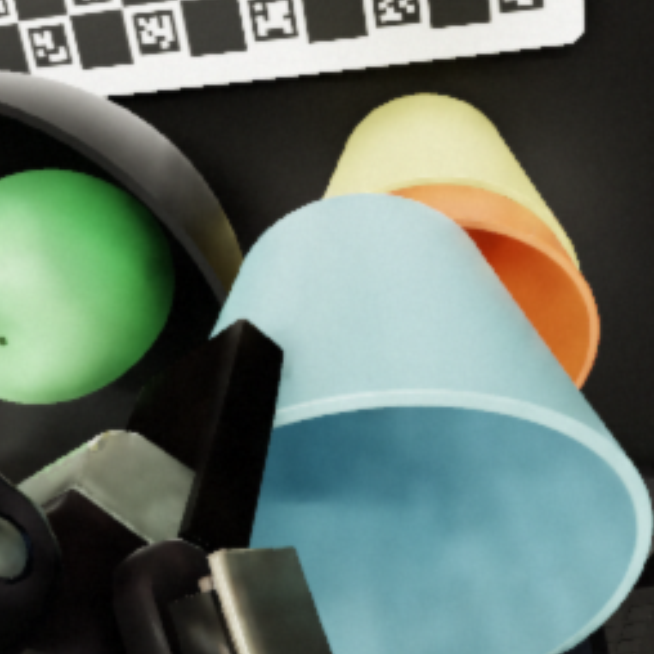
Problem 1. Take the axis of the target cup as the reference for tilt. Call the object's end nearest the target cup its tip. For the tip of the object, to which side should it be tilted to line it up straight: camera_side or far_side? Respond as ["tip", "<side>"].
["tip", "camera_side"]

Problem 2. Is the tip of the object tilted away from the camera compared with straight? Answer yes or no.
yes

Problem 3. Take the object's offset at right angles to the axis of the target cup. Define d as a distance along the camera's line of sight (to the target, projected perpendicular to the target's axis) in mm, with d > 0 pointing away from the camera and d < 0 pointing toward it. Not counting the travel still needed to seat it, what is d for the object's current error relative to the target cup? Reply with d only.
-20

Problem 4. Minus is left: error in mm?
-18 mm

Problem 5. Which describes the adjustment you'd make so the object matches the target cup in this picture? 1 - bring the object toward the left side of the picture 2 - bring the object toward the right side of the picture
2

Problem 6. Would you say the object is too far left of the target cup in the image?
Yes

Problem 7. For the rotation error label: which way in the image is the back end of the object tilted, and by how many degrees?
Right, 4.7°

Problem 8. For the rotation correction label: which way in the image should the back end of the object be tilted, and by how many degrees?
Left, 4.7°
